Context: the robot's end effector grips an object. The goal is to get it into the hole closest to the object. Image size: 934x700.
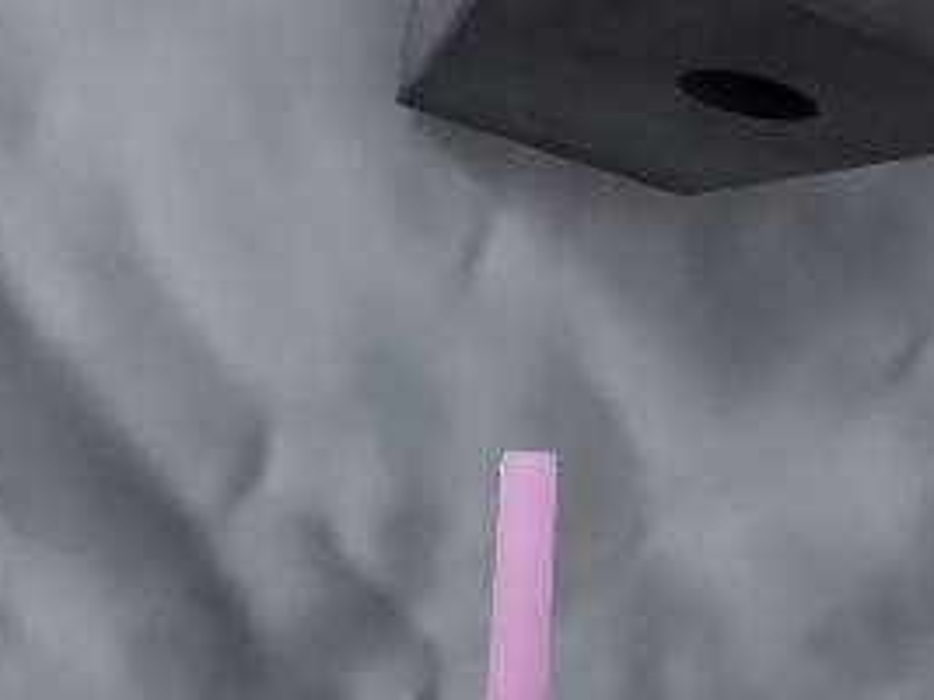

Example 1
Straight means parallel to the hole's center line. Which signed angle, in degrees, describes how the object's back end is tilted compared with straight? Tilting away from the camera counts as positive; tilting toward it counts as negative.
-6°
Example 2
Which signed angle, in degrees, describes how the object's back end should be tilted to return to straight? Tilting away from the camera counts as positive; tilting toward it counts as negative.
+6°
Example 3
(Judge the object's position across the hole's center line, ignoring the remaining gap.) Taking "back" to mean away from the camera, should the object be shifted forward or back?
back
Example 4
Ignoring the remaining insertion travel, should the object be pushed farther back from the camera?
Yes.
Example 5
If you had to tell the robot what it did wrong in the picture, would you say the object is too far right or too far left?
I'd say it's too far left.
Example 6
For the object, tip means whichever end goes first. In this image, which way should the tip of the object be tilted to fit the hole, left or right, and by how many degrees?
Right, 14 degrees
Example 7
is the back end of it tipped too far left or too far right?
right
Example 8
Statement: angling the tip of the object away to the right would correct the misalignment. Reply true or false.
true
